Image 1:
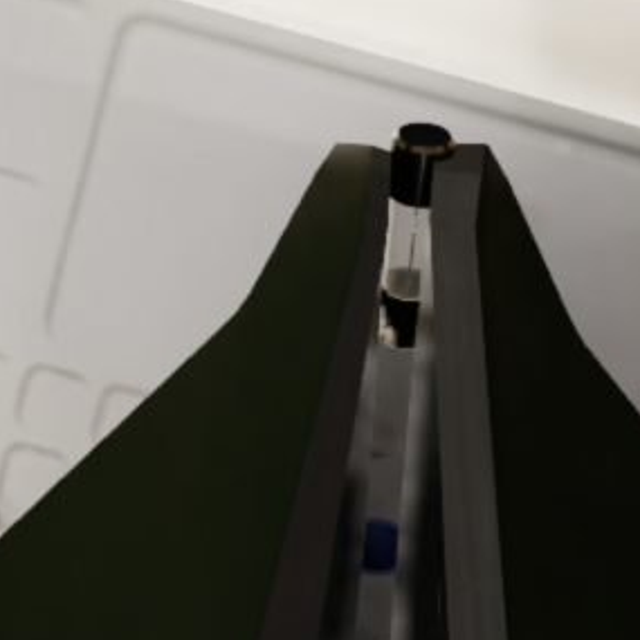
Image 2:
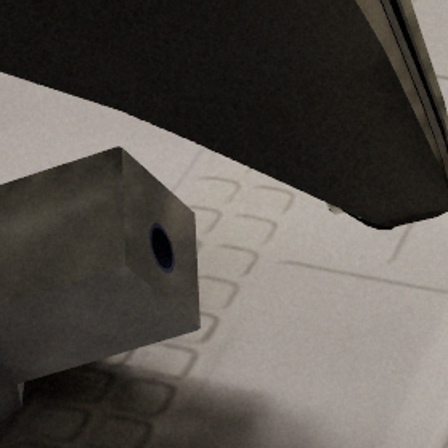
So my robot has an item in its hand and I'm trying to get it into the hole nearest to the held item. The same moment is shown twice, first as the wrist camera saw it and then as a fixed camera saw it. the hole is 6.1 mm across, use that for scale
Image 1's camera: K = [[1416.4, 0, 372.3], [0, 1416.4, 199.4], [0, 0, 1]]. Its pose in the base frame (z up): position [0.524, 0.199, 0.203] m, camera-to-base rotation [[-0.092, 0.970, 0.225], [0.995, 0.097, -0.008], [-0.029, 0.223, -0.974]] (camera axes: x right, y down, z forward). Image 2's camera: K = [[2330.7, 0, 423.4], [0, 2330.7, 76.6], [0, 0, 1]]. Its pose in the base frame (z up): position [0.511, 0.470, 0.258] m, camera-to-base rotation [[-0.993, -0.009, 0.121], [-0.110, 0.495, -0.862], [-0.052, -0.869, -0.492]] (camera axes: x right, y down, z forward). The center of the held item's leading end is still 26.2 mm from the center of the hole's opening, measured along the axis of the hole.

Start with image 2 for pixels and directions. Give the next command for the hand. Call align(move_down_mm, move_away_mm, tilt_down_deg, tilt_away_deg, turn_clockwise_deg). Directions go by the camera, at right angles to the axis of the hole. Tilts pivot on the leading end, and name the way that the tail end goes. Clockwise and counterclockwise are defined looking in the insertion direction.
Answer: align(-0.1, 0.3, -3, -2, 0)
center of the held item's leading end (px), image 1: (403, 335)
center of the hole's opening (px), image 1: (376, 546)
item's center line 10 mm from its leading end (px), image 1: (413, 236)
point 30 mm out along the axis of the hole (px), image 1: (403, 299)
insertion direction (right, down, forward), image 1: [-0.08, 0.83, 0.55]
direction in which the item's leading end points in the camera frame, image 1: [-0.08, 0.87, 0.50]
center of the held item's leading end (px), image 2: (329, 197)
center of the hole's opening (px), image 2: (162, 248)
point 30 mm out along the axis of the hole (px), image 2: (354, 188)
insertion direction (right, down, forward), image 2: [-0.91, 0.29, 0.28]
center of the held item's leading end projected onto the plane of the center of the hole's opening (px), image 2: (161, 249)
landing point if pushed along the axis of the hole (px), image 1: (379, 546)
